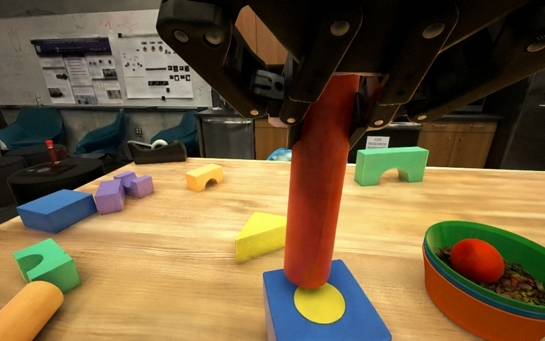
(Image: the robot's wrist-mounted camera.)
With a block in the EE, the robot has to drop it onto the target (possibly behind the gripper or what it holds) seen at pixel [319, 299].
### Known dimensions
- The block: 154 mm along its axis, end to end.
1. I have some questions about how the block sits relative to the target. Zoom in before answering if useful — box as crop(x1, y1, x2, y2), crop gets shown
crop(210, 81, 470, 341)
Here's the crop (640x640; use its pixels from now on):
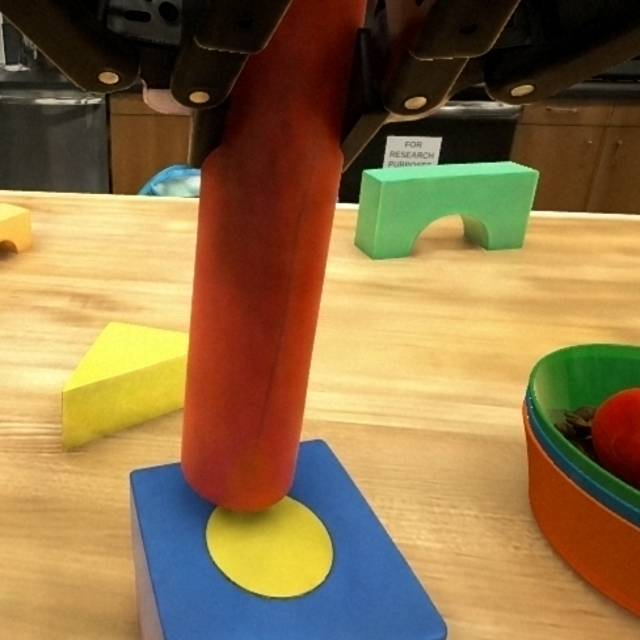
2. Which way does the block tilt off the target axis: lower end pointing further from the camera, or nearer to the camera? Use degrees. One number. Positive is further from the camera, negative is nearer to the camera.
+1
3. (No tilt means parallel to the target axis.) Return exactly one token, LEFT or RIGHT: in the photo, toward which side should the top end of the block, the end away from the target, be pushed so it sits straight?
LEFT
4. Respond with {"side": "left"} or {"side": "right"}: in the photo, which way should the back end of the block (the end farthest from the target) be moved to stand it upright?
{"side": "left"}
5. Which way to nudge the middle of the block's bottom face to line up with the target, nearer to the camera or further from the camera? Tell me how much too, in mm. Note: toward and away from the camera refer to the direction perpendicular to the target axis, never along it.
17.2 mm nearer
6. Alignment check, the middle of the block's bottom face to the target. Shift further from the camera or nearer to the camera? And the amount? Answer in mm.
17.2 mm nearer
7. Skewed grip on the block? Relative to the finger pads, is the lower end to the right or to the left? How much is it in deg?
1 degree left
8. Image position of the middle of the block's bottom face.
[236, 466]
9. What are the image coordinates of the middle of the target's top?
[268, 537]
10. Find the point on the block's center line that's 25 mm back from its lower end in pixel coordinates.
[243, 406]
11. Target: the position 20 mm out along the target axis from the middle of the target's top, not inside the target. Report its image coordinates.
[272, 488]
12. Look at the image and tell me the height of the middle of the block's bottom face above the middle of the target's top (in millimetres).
10.2
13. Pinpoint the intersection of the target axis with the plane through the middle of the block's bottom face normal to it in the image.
[270, 512]
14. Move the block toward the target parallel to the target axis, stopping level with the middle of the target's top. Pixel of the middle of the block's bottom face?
[235, 489]
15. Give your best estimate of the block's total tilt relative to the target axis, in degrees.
4
